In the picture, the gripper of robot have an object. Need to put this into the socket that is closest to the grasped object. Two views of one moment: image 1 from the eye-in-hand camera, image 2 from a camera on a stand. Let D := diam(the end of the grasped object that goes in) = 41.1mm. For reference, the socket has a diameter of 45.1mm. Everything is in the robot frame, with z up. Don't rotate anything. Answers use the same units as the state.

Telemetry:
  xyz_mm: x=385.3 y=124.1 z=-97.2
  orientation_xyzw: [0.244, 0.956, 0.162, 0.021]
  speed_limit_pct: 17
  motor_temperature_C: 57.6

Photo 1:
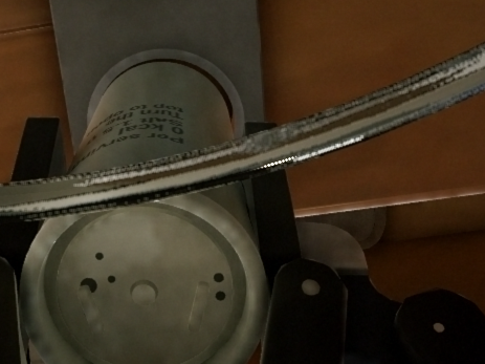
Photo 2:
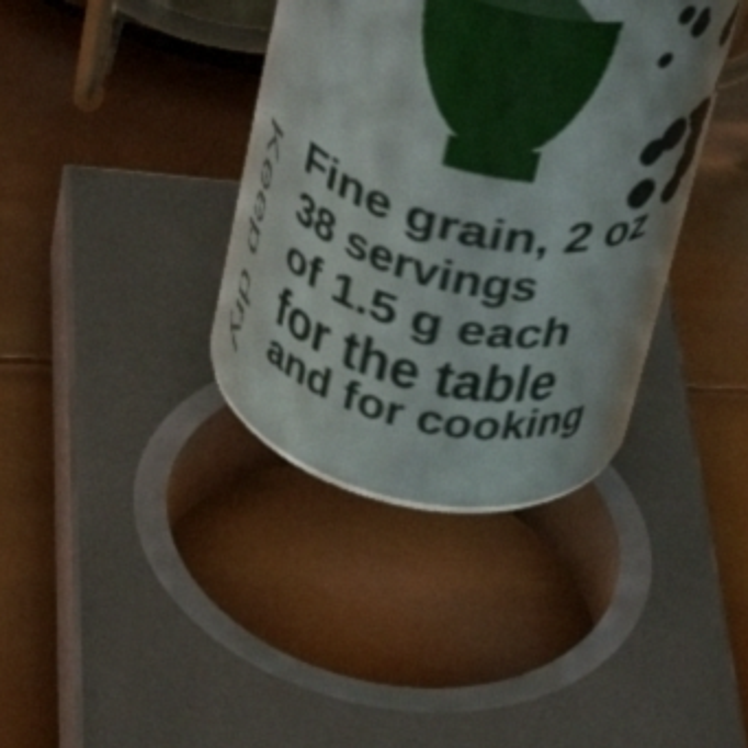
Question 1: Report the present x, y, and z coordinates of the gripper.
x=385.3 y=124.1 z=-97.2
